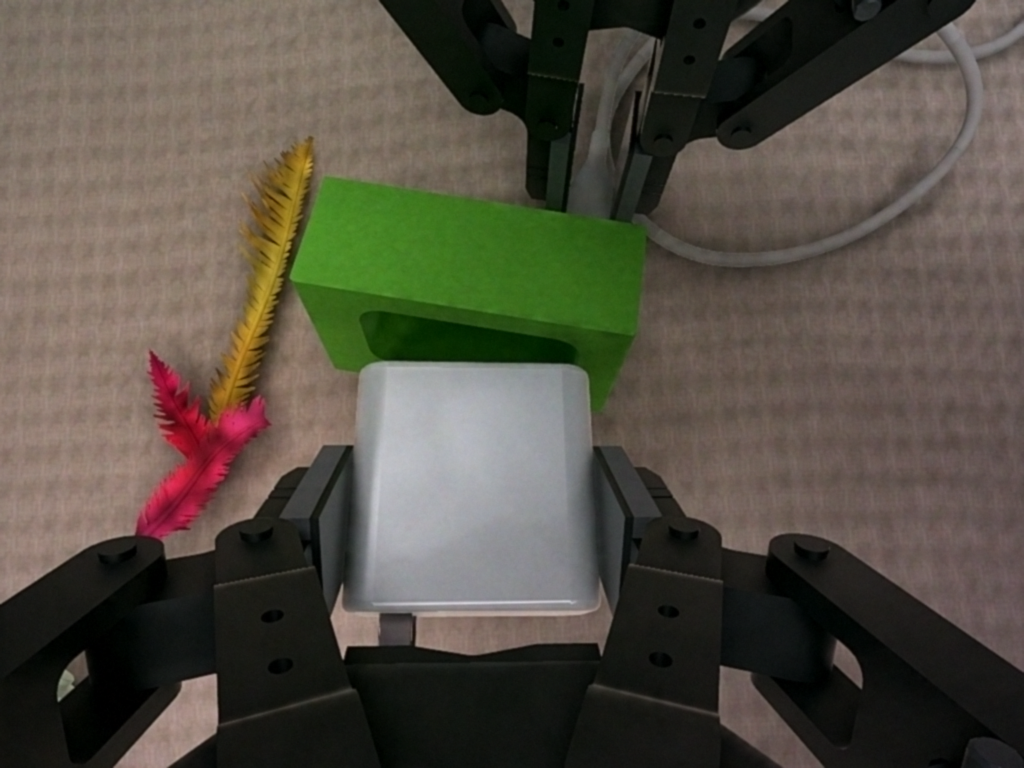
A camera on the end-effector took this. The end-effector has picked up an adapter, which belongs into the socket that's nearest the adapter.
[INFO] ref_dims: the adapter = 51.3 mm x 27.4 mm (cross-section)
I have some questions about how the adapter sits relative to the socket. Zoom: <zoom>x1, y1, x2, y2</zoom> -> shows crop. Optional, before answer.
<zoom>180, 90, 790, 700</zoom>
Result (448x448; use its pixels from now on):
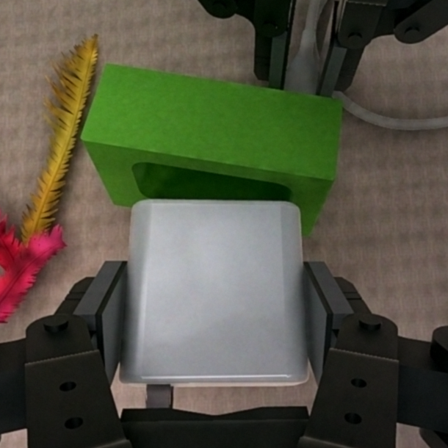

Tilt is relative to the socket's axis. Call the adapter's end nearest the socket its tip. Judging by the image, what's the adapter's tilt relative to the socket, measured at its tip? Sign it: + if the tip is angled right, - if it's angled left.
-10°

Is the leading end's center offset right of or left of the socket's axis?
Right

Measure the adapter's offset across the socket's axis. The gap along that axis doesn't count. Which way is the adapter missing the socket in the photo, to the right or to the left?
It's missing it to the right.

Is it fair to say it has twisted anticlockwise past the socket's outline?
No

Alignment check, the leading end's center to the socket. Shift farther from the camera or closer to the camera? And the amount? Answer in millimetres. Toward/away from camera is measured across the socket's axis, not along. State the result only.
Farther, 5.0 mm

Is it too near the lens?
Yes

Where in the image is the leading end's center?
(216, 214)

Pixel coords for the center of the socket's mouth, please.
(212, 193)

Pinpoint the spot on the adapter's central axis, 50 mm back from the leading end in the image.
(214, 378)

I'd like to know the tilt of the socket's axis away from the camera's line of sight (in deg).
65 deg

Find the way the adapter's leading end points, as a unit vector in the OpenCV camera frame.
[-0.01, -0.93, 0.36]

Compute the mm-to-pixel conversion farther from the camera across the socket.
1.3

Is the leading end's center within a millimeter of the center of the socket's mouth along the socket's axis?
No

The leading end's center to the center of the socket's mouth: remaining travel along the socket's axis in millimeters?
9.5 mm

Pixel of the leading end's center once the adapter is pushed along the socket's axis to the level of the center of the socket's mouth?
(221, 188)

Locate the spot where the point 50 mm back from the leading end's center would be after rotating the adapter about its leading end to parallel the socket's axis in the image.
(184, 375)
